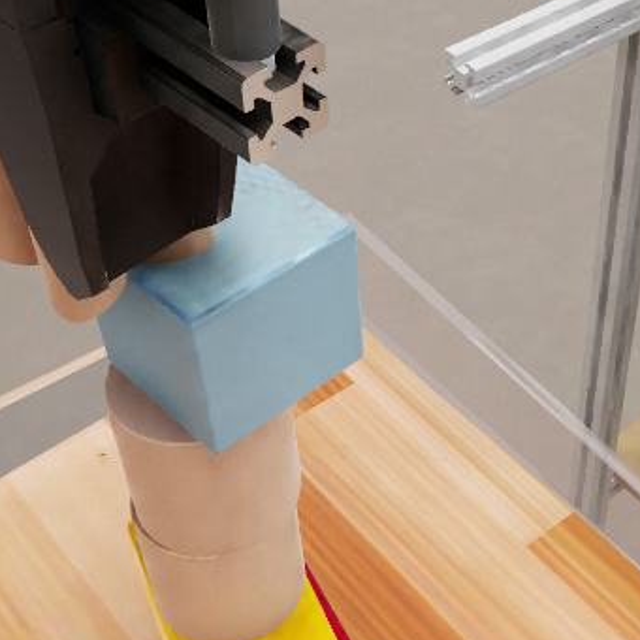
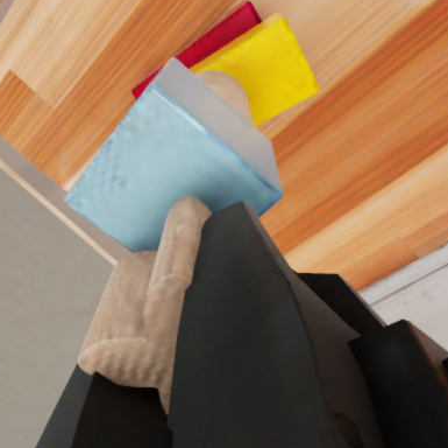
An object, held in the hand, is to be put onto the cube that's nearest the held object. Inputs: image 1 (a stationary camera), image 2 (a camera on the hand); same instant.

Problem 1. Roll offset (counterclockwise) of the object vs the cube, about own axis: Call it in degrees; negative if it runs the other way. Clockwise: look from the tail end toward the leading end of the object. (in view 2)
2

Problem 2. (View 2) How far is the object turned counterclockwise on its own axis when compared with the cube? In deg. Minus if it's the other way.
2

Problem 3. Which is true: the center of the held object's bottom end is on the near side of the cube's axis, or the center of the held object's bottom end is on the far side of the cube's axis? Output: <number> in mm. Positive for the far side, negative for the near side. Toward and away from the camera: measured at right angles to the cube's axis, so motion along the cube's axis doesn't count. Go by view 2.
14.2

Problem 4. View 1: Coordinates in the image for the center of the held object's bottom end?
(100, 239)

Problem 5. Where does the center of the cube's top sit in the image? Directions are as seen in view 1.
(214, 225)

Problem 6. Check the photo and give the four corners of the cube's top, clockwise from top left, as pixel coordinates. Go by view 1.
(67, 226), (236, 138), (358, 224), (188, 327)

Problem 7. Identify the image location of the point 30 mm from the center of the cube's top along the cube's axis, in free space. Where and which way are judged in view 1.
(184, 50)

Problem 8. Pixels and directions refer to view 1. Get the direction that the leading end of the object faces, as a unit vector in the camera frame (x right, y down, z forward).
[-0.05, 0.71, 0.70]

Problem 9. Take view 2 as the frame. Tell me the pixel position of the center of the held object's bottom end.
(195, 270)

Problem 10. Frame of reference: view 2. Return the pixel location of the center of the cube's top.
(167, 199)

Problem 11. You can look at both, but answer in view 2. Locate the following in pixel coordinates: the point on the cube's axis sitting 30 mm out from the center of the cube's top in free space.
(136, 308)

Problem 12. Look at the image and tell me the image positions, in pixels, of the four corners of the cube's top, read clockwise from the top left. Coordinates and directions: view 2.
(150, 81), (287, 196), (179, 290), (59, 201)

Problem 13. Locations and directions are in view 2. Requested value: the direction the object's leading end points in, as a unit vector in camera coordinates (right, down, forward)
[0.16, -0.47, 0.87]

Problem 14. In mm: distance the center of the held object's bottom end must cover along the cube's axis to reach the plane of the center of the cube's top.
0.6 mm

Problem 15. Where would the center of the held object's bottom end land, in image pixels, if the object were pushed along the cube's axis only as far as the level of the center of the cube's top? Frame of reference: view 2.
(195, 268)

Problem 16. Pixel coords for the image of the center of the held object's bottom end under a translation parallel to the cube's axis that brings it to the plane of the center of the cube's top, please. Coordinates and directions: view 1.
(101, 242)

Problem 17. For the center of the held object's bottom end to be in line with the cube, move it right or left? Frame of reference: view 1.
right
